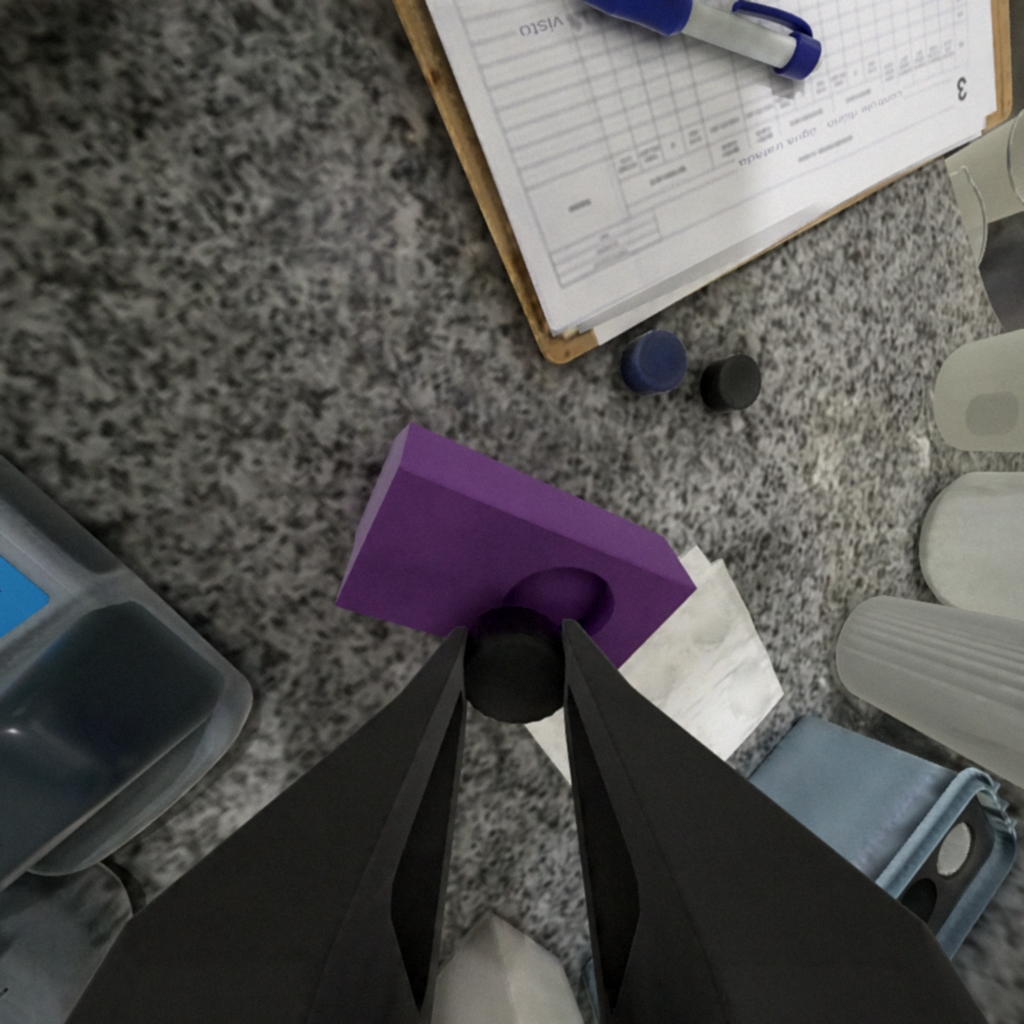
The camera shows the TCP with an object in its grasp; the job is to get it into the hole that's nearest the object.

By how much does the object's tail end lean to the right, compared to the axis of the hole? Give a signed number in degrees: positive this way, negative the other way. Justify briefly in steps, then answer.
Leading end at x=514, y=647
10 mm back along its center line: x=514, y=674
If it were straight, that would be at x=518, y=681
The difference has a component of 2.3 px to the left
At about 4.18 px/mm, that's 2.3 / 4.18 = 0.6 mm
Its tail end leans asin(0.6 / 10) = 3° that way, so its leading end points to the right
So: -3
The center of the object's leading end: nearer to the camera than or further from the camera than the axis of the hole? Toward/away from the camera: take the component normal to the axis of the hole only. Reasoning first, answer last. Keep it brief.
Leading end at x=514, y=647, hole at x=558, y=610
Gap along the axis ≈ 7.7 mm
Pushed straight in, it lands at x=511, y=625
Its miss has a component of 6.3 px further from the camera
Scale that way ≈ 2.56 px/mm
Offset = 6.3 / 2.56 = 2.5 mm
So: further
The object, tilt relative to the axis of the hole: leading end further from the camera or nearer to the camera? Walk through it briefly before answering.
If it were straight, the object would be seen about 51° from end-on
It's seen about 37° from end-on
Its tail end leans 51 - 37 = 14° nearer to the camera, so its leading end points further from the camera
So: further
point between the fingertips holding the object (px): x=514, y=643
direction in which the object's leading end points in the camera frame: [0.00, -0.34, 0.94]
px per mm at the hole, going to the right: 3.7
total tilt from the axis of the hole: 15 degrees
